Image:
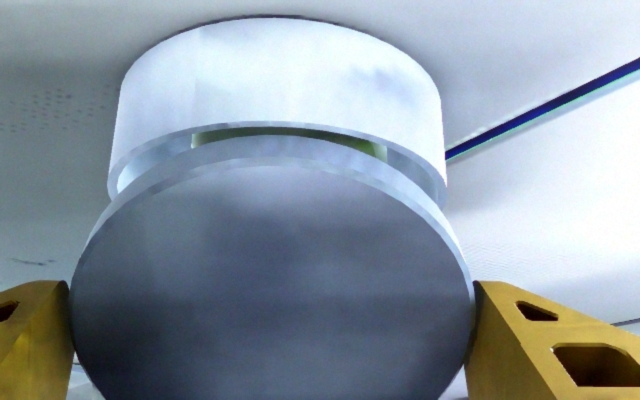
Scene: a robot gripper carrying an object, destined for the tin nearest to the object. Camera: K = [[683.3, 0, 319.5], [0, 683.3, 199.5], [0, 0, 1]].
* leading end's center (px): [275, 307]
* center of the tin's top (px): [279, 204]
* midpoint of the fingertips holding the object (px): [275, 305]
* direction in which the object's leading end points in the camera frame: [-0.04, -0.52, 0.85]
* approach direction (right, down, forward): [0.01, -0.92, 0.40]
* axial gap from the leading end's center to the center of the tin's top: 21 mm
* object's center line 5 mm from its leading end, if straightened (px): [274, 335]
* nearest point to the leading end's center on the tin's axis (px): [276, 311]
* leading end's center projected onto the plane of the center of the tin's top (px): [279, 198]
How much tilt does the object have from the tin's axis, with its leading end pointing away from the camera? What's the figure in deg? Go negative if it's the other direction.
34.8
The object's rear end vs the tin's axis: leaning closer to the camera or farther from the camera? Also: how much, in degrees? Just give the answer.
closer, 34.8°
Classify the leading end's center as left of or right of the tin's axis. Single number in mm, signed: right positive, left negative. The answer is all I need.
0
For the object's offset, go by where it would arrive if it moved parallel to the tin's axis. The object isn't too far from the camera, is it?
No, it isn't.
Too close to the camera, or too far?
Too close.
